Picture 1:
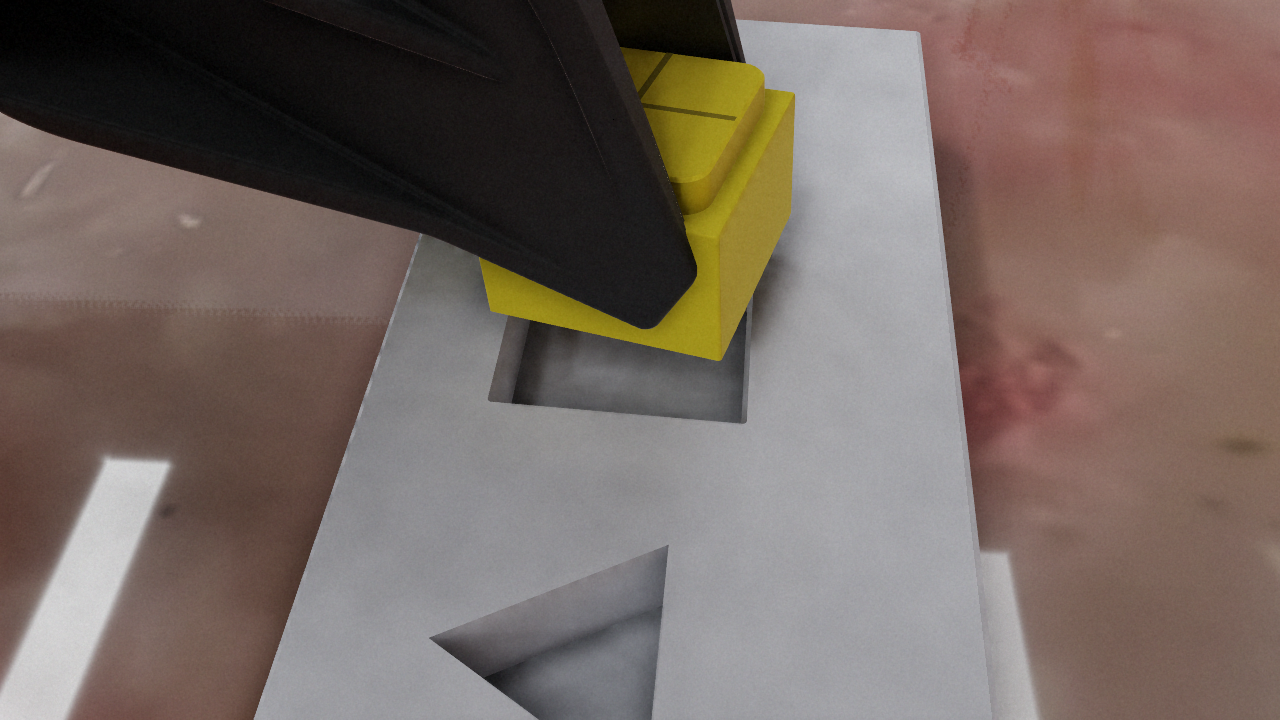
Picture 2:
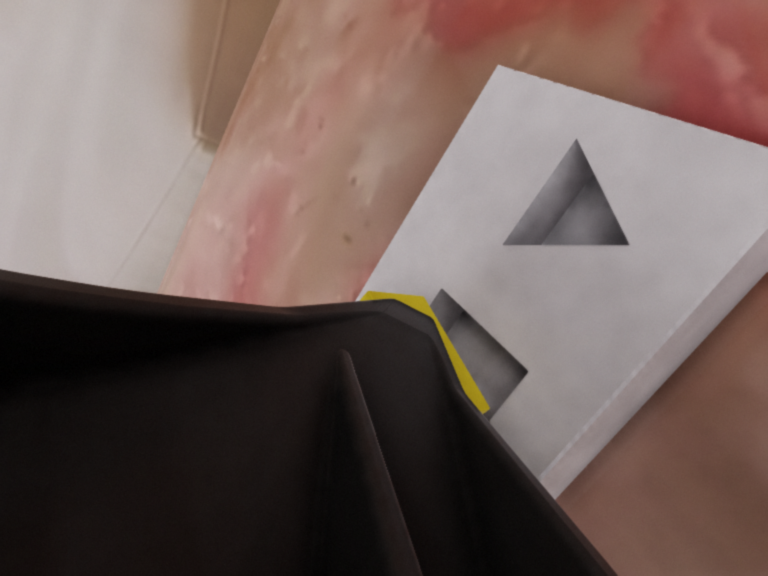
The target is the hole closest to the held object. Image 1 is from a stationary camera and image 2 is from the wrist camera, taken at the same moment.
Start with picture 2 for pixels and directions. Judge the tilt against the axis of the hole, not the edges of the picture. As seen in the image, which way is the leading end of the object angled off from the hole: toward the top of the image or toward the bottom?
top

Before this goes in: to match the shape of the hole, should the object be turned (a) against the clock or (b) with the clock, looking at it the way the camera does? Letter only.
a

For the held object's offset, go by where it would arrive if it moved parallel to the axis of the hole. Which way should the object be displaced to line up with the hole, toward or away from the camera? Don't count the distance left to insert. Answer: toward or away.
toward

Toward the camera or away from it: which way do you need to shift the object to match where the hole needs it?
Toward

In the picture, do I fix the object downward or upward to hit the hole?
Fix it upward in the picture.

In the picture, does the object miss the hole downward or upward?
It misses downward in the picture.
